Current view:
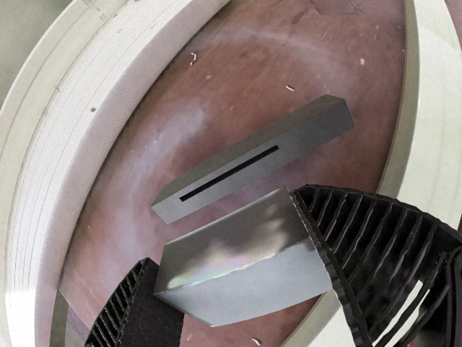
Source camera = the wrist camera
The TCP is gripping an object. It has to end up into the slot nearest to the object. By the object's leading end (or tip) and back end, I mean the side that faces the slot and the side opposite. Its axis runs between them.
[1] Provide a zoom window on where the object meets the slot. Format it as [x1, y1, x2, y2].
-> [150, 100, 350, 300]
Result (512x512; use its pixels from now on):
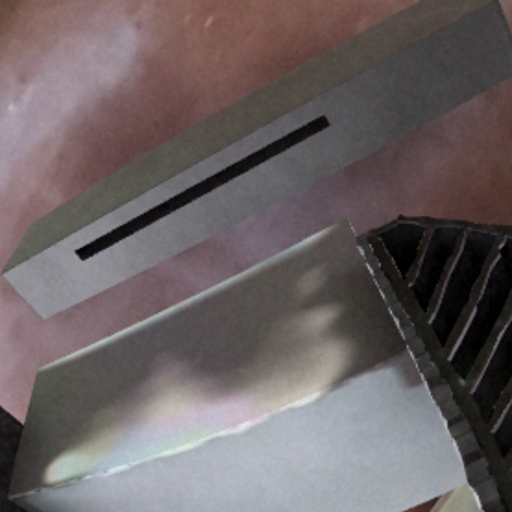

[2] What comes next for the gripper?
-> Swing the object's back end 3 degrees to the left, pivoting on its leading end. Move the object 5.2 mm toward the viewer. Then slide it straight in.

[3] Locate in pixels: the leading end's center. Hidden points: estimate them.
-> [177, 308]

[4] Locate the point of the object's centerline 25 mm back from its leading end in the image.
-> [172, 446]

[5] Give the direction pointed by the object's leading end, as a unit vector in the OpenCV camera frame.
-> [-0.02, -0.46, 0.89]

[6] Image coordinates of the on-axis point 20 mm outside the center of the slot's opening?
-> [185, 252]

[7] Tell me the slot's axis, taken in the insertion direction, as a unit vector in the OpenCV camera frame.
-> [0.04, -0.45, 0.89]

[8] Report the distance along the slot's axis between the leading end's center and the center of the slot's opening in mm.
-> 27.6 mm

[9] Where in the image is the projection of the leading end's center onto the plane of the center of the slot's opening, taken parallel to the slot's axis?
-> [189, 217]
